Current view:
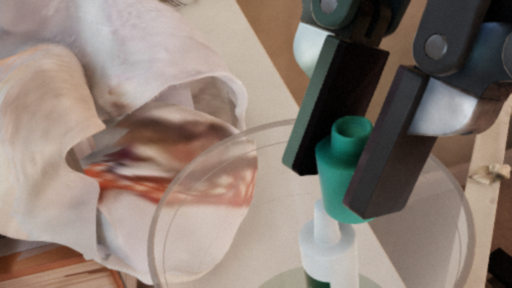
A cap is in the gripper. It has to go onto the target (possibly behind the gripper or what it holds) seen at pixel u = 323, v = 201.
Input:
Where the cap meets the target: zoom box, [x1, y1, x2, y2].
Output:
[300, 130, 420, 250]
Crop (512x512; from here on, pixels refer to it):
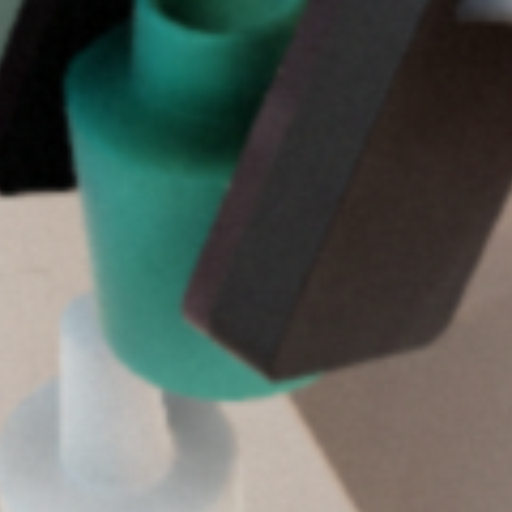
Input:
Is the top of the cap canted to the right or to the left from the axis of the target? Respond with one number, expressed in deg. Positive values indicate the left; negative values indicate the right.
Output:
0.3
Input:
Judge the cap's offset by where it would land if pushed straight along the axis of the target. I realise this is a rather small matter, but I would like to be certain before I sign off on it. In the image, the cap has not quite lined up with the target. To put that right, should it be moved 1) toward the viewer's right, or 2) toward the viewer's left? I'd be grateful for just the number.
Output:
2
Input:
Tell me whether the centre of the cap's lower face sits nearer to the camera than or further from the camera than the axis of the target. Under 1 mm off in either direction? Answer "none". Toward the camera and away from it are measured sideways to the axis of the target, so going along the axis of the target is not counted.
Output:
Nearer
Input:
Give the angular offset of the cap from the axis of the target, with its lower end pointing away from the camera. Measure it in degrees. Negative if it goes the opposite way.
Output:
0.0
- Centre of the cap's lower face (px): [234, 307]
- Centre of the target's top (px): [102, 305]
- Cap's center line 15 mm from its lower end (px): [228, 141]
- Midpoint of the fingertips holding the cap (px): [178, 242]
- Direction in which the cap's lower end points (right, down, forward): [0.14, 0.76, 0.64]
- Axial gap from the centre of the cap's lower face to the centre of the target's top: 2.9 mm
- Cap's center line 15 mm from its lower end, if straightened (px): [229, 141]
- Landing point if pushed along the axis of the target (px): [234, 337]
